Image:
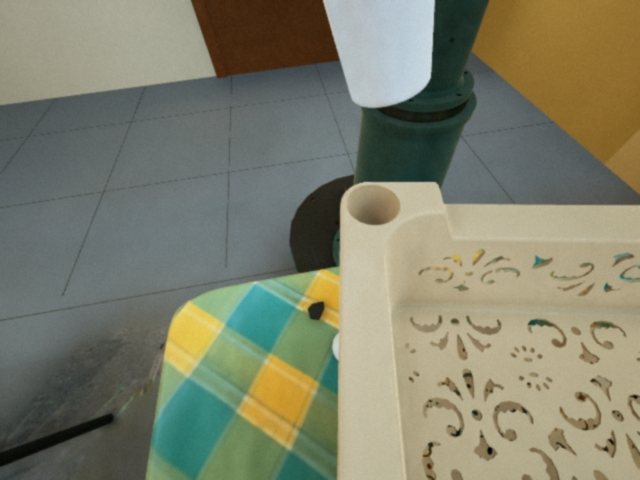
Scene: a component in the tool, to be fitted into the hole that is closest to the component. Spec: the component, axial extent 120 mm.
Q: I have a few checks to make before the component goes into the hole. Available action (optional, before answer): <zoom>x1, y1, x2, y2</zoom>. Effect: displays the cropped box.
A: <zoom>180, 0, 550, 370</zoom>
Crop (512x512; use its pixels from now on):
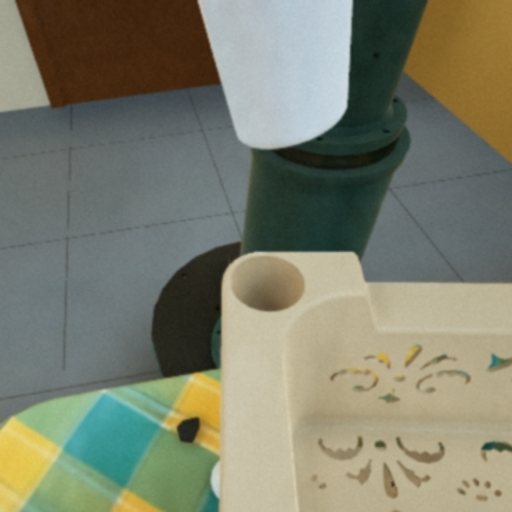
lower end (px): (289,119)
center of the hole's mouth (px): (267,282)
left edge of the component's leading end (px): (237,130)
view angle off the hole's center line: 43°
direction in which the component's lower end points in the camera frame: [0.31, 0.59, 0.75]
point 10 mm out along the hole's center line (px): (272,248)
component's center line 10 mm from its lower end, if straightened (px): (302,33)
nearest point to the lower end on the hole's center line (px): (294,114)
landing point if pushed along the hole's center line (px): (264,287)

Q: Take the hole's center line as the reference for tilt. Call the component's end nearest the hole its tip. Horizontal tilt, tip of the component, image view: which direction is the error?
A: Right

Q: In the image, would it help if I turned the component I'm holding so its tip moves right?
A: No

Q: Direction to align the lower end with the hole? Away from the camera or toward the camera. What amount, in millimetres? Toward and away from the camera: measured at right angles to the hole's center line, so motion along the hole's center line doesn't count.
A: away, 1.6 mm

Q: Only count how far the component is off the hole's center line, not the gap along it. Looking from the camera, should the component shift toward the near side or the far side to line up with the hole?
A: Far side
